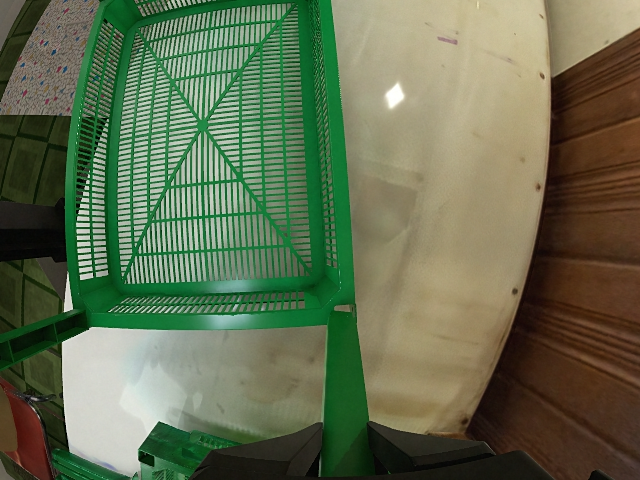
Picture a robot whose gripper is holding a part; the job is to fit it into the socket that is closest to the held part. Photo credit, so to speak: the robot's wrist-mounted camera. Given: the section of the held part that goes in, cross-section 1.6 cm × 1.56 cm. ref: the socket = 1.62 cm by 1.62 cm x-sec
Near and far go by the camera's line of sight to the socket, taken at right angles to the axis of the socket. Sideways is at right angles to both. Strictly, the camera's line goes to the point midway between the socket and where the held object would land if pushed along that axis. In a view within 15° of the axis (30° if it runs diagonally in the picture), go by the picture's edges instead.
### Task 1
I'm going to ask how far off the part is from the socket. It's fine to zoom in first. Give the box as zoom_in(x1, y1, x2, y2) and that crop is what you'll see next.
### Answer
zoom_in(300, 270, 400, 370)
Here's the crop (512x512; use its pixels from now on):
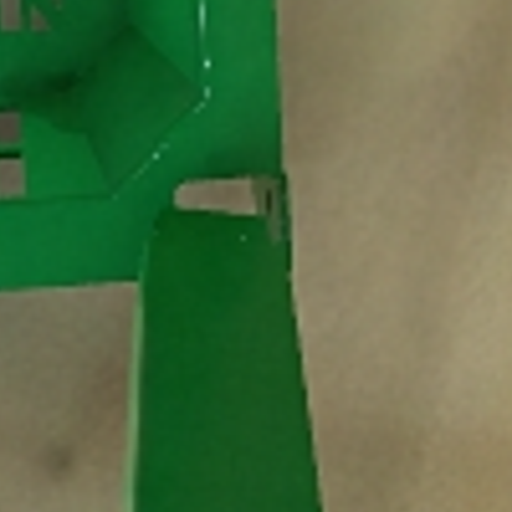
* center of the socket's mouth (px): [229, 230]
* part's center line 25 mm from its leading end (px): [208, 346]
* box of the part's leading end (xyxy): [145, 204, 267, 309]
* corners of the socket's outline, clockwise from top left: [173, 183], [279, 174], [283, 275], [179, 285]
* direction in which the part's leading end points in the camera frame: [0.04, -0.22, 0.97]
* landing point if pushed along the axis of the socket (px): [194, 234]
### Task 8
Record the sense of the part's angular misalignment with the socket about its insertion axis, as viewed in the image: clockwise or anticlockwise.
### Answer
clockwise
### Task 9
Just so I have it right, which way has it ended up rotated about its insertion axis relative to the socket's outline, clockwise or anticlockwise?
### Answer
Clockwise
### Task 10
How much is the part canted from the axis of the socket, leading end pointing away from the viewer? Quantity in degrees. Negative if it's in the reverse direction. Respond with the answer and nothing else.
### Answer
-7.8
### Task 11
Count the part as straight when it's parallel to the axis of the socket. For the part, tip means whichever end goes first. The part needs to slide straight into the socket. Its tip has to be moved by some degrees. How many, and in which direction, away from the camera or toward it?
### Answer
7.8 degrees, away from the camera.
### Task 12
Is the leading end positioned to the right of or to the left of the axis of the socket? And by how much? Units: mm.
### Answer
left, 5 mm
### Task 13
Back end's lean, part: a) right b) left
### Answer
b
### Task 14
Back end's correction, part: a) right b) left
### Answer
a
